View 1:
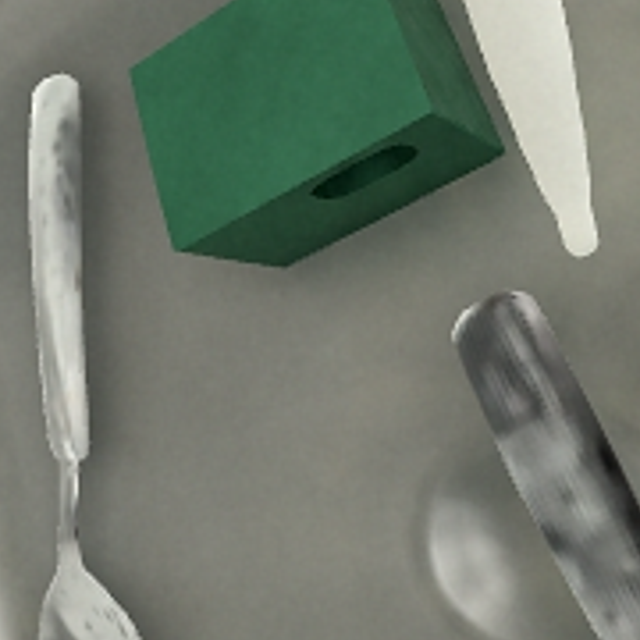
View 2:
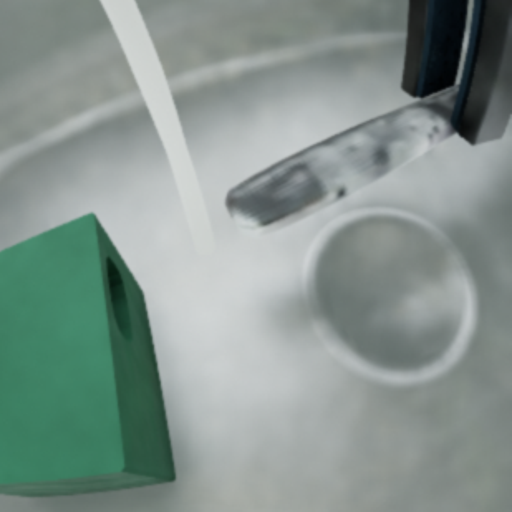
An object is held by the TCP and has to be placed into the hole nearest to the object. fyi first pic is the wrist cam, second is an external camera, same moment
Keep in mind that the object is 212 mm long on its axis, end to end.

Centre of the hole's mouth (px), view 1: (364, 173)
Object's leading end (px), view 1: (485, 302)
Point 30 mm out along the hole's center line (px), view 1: (423, 326)
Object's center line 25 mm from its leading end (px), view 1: (549, 436)
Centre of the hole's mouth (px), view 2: (119, 298)
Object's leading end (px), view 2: (232, 217)
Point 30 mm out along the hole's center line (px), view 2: (247, 255)
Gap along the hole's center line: 30.7 mm
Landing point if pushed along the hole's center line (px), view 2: (113, 259)
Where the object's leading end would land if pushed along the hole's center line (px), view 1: (420, 143)

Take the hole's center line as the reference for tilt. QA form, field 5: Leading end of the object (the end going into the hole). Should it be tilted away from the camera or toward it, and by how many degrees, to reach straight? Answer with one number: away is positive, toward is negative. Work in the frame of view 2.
-2°

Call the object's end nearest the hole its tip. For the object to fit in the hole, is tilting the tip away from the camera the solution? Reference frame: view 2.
No

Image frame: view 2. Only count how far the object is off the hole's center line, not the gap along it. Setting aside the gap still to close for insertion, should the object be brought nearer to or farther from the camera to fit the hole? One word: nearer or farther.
nearer

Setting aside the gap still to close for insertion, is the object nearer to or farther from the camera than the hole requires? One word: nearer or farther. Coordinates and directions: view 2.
farther

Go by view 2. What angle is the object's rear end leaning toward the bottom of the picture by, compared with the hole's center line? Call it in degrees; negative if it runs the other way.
-7

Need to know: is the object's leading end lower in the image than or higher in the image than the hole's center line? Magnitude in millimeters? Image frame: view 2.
Higher, 9.0 mm
